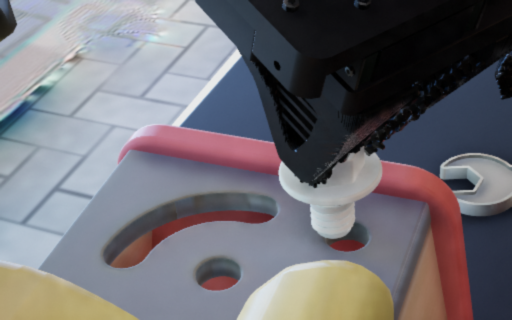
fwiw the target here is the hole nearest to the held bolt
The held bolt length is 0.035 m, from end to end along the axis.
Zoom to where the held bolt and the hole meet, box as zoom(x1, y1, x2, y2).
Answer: zoom(250, 160, 390, 300)
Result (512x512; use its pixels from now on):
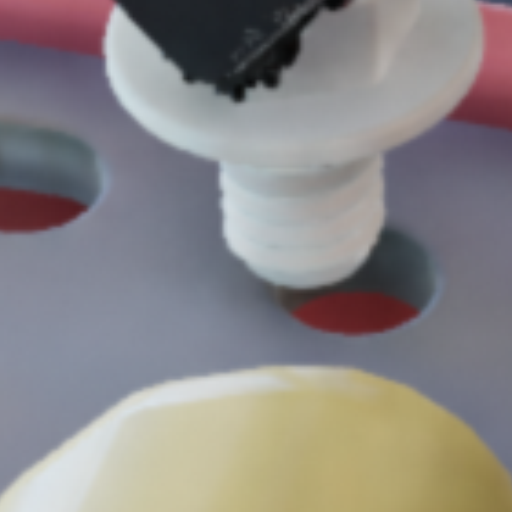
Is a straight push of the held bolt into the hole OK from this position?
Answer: No. Shift the held bolt 0.45 cm right and 0.10 cm towards the camera. Then guide it straight in.
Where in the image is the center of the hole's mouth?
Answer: (355, 276)
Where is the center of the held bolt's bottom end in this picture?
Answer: (306, 242)
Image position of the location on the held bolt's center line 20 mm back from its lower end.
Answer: (296, 75)
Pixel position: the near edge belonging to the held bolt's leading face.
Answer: (307, 290)
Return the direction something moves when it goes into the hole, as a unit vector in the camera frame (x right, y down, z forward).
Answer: [0.08, 0.79, 0.60]
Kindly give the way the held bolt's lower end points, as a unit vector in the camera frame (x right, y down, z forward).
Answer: [0.09, 0.80, 0.59]
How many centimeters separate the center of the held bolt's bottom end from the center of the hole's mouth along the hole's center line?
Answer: 0.36 cm
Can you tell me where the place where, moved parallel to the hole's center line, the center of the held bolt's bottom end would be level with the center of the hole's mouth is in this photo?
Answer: (307, 270)
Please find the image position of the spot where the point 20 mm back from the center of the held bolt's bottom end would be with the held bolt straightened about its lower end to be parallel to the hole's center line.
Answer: (298, 77)
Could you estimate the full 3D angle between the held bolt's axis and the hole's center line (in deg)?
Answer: 1.1 degrees
